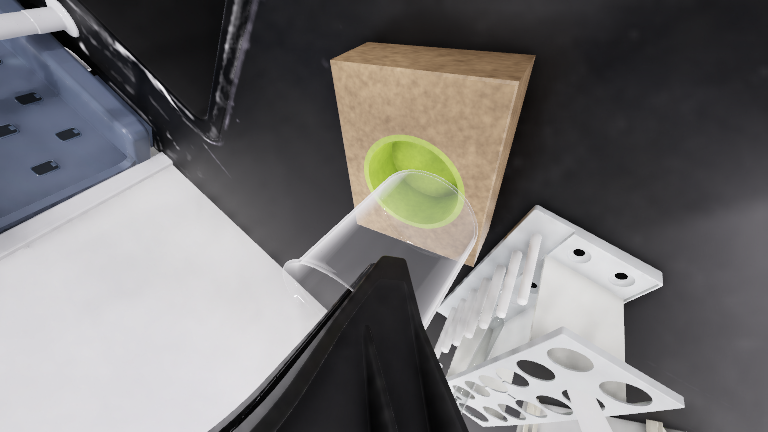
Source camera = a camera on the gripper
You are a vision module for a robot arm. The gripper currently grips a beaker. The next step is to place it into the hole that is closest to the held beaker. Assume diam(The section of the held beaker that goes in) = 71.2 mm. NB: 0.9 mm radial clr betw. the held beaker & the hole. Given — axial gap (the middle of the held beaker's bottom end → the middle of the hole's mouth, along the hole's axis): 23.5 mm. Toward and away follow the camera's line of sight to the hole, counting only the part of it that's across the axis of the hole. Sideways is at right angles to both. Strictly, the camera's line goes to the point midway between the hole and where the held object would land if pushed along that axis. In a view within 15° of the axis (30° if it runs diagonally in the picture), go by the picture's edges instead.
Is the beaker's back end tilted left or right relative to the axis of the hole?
left

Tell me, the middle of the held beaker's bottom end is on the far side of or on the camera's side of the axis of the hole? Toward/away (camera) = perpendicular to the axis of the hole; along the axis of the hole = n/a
camera's side

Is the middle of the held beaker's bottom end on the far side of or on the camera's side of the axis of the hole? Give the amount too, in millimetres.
camera's side, 9.5 mm
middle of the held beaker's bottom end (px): (426, 215)
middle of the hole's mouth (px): (410, 186)
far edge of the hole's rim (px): (393, 212)
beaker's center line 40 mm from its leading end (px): (394, 254)
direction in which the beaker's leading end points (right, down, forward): [0.55, -0.58, 0.60]
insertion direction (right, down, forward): [0.49, -0.61, 0.62]
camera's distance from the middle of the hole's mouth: 22.0 cm
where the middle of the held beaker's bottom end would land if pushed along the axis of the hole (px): (439, 195)
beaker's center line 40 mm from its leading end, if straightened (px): (399, 257)
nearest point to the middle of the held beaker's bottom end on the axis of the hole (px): (395, 204)
